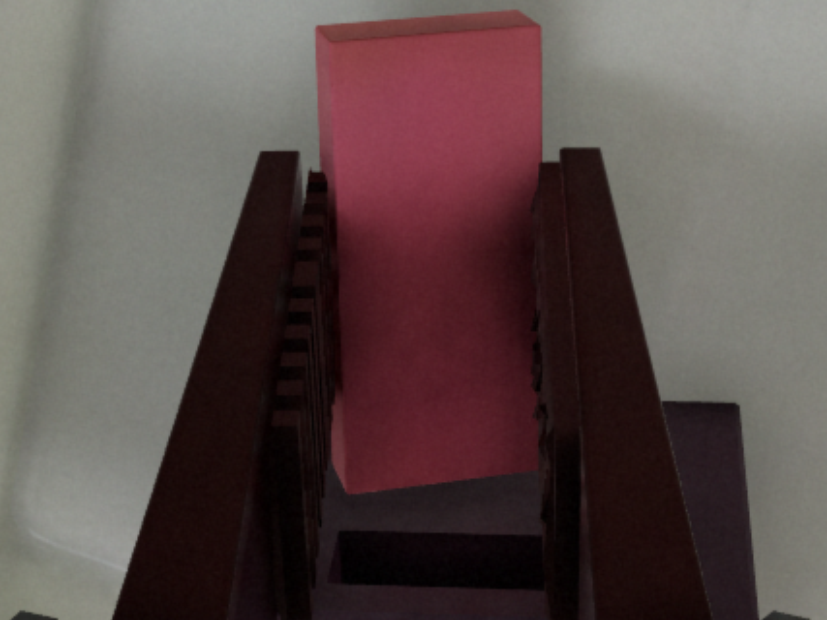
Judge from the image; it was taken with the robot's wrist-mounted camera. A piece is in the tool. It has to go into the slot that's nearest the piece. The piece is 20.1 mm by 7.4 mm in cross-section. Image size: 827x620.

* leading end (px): [437, 467]
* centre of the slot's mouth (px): [440, 559]
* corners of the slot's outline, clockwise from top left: [338, 530], [552, 535], [548, 590], [326, 583]
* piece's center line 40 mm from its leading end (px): [428, 78]
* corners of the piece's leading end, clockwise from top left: [331, 464], [523, 440], [545, 470], [346, 496]
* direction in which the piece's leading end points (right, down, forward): [0.03, 0.95, 0.30]
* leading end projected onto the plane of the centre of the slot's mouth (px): [440, 542]
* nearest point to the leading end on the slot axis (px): [437, 484]
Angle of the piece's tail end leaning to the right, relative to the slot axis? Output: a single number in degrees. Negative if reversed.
1
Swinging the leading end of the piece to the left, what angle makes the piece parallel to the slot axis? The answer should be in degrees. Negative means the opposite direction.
-1
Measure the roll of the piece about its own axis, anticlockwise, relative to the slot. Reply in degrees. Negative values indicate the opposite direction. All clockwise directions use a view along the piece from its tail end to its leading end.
20
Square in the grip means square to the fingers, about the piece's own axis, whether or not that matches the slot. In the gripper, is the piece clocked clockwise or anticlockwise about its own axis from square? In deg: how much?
anticlockwise, 16°
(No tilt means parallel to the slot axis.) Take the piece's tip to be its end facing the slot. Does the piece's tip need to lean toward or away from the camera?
It needs to lean away from the camera.
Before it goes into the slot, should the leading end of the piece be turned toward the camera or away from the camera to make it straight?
away
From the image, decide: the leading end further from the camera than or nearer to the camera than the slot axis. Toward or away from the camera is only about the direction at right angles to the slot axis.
further
